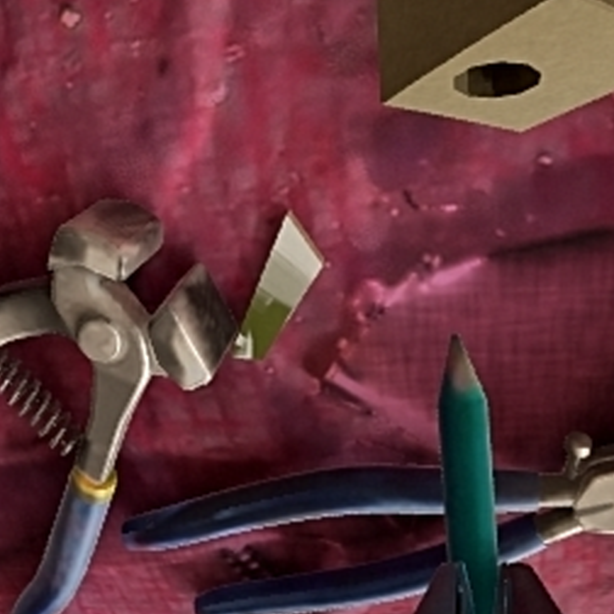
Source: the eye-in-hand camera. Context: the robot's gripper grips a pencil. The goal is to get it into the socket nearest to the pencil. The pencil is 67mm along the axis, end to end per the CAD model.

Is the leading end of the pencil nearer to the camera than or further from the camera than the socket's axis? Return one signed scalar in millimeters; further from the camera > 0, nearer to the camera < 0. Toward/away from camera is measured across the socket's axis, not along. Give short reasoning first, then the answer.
Leading end at (455, 334), socket at (497, 80)
Gap along the axis ≈ 34.2 mm
Pushed straight in, it lands at (439, 100)
Its miss has a component of 15.7 px further from the camera
Scale that way ≈ 2.77 px/mm
Offset = 15.7 / 2.77 = 5.7 mm
So: 5.7
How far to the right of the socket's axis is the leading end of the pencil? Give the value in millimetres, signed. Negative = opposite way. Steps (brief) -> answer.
Leading end at (455, 334), socket at (497, 80)
Gap along the axis ≈ 34.2 mm
Pushed straight in, it lands at (439, 100)
Its miss has a component of 59.6 px to the left
Scale that way ≈ 7.16 px/mm
Offset = 59.6 / 7.16 = 8.3 mm
So: -8.3
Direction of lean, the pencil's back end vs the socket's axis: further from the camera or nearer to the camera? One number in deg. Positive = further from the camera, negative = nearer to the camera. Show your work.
If it were straight, the pencil would be seen about 85° from end-on
It's seen about 81° from end-on
Its back end leans 85 - 81 = 4° nearer to the camera, so its leading end points further from the camera
So: -4
